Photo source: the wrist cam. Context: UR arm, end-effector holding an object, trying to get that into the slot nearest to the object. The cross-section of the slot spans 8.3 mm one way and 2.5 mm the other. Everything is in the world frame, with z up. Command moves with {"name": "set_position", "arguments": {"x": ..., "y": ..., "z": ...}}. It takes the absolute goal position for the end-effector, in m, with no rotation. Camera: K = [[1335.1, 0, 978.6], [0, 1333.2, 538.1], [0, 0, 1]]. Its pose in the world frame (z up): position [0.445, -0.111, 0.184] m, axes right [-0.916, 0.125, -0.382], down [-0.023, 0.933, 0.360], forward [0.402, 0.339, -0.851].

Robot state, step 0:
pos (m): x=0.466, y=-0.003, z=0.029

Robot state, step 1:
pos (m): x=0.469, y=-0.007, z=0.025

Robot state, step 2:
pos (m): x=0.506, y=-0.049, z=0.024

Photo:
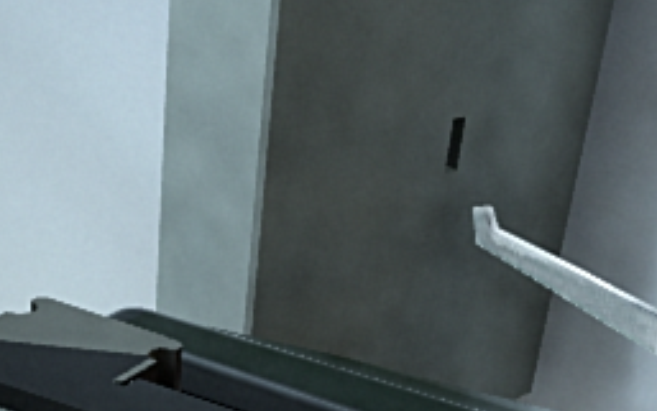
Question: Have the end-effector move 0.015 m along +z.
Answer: {"name": "set_position", "arguments": {"x": 0.506, "y": -0.049, "z": 0.039}}
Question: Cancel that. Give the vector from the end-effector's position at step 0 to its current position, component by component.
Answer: x=0.040, y=-0.046, z=-0.005
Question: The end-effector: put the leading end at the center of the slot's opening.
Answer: {"name": "set_position", "arguments": {"x": 0.502, "y": -0.060, "z": 0.028}}
